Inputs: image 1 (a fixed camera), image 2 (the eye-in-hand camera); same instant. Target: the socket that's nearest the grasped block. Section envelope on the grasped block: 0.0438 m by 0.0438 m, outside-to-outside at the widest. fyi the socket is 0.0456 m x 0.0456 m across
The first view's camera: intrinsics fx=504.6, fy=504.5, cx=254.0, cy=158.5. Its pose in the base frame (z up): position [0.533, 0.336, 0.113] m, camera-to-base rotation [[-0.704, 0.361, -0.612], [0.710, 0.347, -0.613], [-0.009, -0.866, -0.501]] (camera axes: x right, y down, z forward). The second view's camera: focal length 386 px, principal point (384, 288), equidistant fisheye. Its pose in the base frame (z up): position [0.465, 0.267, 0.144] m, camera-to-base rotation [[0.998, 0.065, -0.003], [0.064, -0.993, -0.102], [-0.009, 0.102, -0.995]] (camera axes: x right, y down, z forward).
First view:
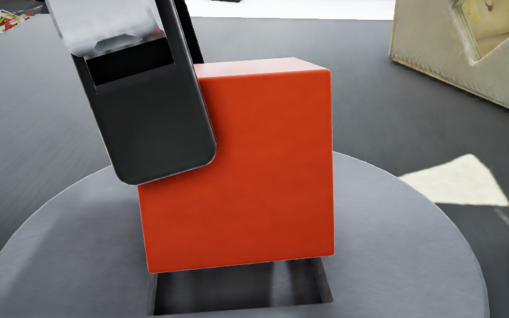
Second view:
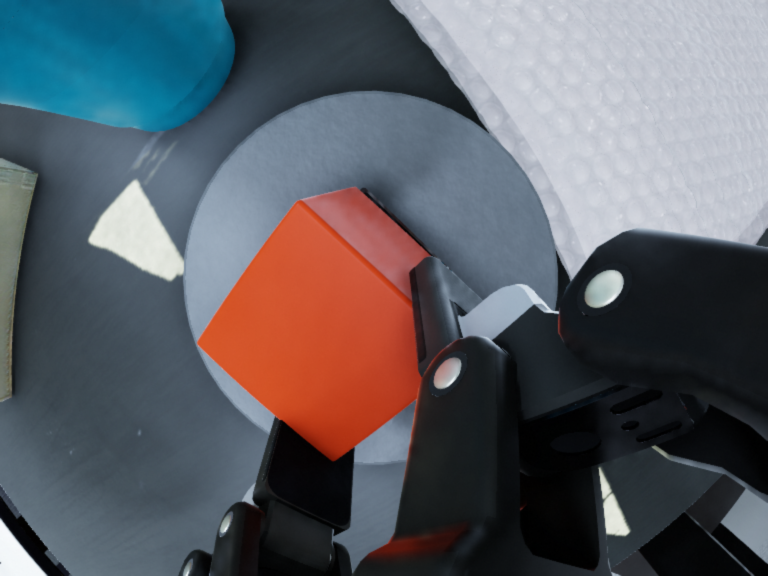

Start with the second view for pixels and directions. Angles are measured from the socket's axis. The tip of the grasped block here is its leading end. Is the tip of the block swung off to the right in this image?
Yes.
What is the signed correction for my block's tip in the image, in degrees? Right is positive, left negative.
-9°
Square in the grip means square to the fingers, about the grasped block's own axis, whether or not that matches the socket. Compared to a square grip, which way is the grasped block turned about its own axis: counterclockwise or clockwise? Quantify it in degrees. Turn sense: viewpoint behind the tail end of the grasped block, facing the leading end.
1 deg counterclockwise
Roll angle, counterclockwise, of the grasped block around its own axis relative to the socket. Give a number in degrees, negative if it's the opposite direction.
+1
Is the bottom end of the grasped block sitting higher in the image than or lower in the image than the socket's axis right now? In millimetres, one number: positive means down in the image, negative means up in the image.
0
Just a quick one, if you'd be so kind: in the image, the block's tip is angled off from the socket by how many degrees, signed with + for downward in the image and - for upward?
-12°
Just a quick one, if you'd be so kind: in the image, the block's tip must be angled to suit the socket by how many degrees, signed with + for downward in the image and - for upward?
+12°
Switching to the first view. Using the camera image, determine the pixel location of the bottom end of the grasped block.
(237, 229)
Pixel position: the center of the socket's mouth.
(235, 247)
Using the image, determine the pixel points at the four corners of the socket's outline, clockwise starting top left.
(159, 205), (302, 197), (334, 302), (144, 316)
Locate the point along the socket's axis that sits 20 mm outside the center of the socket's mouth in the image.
(233, 187)
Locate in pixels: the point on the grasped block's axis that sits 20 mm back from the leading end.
(232, 159)
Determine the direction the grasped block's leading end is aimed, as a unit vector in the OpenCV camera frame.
[0.06, 0.96, 0.26]
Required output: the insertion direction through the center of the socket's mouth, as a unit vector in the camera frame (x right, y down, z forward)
[0.01, 0.87, 0.50]
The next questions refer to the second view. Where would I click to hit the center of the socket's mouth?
(365, 286)
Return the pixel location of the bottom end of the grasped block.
(362, 287)
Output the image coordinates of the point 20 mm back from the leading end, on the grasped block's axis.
(345, 310)
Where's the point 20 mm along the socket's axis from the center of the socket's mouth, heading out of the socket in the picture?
(361, 293)
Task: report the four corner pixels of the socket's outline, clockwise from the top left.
(363, 186), (465, 284), (368, 381), (269, 287)
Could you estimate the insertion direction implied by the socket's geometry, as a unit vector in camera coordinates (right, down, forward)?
[0.01, -0.10, 0.99]
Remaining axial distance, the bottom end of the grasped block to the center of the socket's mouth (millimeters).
6 mm
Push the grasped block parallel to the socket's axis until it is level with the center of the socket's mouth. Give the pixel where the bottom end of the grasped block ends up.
(363, 285)
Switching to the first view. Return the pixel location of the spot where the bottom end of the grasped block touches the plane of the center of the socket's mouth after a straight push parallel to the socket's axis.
(237, 246)
